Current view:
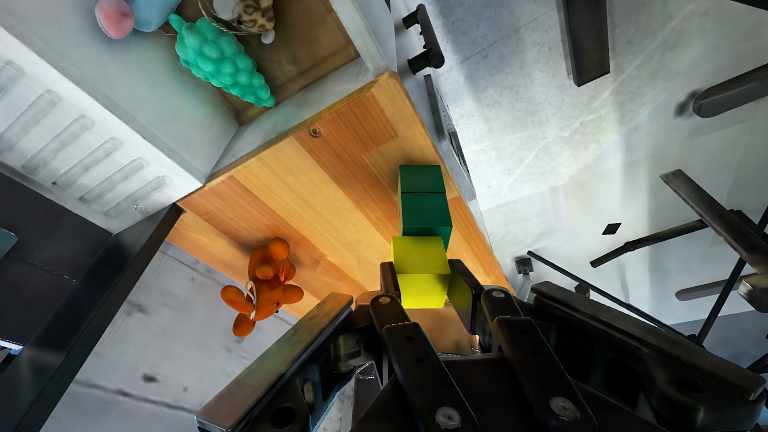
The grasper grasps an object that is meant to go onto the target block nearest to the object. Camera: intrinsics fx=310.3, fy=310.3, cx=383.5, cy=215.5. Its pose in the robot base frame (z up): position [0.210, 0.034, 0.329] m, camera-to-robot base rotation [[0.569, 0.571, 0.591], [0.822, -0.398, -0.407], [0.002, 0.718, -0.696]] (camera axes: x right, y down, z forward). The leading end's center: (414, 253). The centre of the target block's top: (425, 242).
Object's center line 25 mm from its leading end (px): (419, 285)
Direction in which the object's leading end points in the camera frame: [-0.03, -0.60, 0.80]
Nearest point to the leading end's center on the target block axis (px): (426, 248)
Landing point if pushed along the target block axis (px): (414, 248)
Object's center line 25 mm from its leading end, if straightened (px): (417, 290)

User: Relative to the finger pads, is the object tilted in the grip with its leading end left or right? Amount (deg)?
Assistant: Right, 3 degrees

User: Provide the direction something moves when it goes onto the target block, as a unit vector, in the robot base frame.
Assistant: [0.00, 0.00, -1.00]

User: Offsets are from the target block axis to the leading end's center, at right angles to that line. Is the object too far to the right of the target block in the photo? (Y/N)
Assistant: N

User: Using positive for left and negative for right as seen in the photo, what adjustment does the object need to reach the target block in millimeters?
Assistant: -7.2 mm

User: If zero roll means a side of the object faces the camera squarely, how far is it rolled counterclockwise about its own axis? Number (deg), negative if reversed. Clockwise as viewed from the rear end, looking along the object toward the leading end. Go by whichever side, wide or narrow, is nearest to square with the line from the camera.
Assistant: -11

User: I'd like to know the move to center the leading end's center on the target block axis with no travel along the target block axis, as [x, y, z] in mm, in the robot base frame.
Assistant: [-0.7, 8.4, 0.0]

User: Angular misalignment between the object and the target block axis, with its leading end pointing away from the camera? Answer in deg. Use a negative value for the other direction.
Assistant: 9

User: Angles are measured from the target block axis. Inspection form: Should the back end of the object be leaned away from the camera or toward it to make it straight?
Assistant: The back end should be leaned 9° away from the camera.

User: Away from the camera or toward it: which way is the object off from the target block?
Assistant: away

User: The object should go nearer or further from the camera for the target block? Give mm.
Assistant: Nearer, 4.3 mm.
